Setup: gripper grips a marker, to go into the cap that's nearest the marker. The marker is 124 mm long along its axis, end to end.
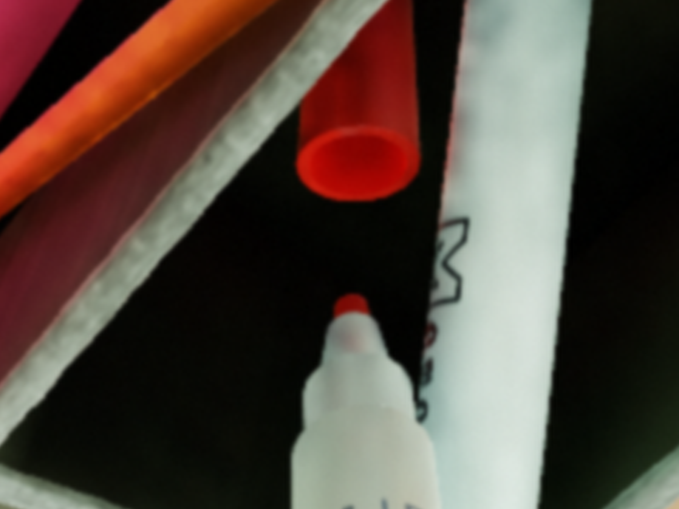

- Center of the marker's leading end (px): (350, 304)
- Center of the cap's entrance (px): (357, 165)
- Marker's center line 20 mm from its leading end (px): (358, 406)
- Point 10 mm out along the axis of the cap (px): (356, 231)
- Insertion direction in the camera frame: [0.10, -0.91, 0.41]
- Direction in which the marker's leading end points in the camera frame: [0.11, -0.68, 0.72]
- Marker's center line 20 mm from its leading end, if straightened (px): (348, 450)
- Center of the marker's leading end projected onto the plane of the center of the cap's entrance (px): (353, 147)
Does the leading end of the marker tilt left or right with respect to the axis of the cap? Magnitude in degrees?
3° left
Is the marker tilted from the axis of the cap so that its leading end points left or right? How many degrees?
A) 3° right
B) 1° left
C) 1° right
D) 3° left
D
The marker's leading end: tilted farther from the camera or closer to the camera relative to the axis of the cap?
Farther
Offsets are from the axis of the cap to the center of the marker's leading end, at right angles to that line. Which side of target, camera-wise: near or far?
Near.
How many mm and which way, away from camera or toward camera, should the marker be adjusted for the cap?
3.5 mm away from the camera.
